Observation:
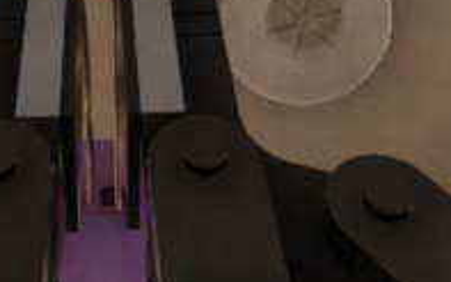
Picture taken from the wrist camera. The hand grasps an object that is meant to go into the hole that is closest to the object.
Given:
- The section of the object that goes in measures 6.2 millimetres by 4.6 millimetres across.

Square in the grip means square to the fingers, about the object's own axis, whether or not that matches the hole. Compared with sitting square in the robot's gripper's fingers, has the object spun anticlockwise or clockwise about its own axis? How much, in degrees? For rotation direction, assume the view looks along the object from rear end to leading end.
Can't tell exactly from this view: somewhere between 20° clockwise and 8° anticlockwise. I'd look again from closer, or from another side.

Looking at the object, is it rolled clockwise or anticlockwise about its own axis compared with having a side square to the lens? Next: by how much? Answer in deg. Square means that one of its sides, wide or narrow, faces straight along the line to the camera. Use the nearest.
Hard to tell from this view: probably between 23° clockwise and 6° anticlockwise. I'd look again from closer, or from another side.

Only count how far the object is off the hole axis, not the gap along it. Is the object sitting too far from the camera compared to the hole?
No

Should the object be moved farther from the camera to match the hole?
Yes

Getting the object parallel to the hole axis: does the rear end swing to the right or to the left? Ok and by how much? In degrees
1° right

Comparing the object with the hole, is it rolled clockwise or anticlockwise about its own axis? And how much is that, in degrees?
Can't tell exactly from this view: probably between 15° clockwise and 13° anticlockwise. A closer look or another angle would help.

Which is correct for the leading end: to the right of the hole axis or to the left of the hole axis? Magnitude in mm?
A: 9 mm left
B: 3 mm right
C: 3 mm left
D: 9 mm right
C

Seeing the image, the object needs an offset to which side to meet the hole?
The right

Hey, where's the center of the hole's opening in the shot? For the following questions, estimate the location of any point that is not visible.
[122, 195]

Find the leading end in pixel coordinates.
[104, 204]

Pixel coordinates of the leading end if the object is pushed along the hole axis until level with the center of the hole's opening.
[104, 210]

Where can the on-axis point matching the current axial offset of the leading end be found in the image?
[122, 190]

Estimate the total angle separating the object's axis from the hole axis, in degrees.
2
